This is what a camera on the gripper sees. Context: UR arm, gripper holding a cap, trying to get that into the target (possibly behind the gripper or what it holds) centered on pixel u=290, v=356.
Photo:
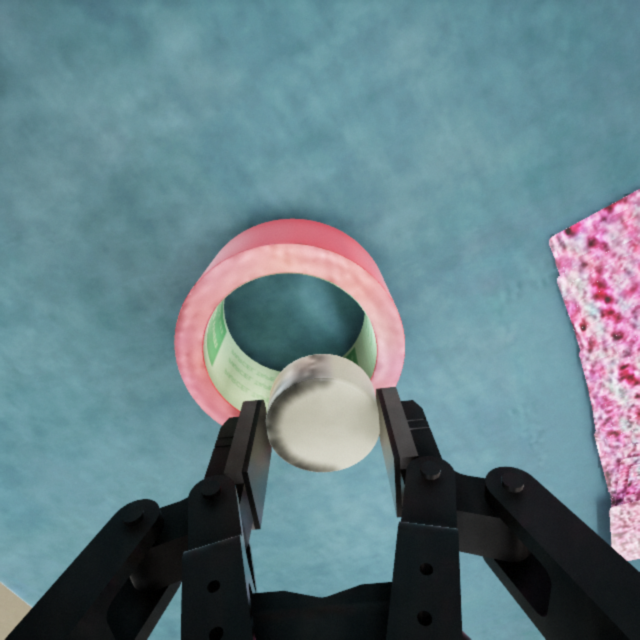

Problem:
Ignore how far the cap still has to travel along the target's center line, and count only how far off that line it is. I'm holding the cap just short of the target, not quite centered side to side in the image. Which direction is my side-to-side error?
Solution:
Rightward.
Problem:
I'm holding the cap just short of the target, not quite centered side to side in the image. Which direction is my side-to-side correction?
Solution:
Leftward.
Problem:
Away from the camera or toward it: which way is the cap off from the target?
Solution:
away
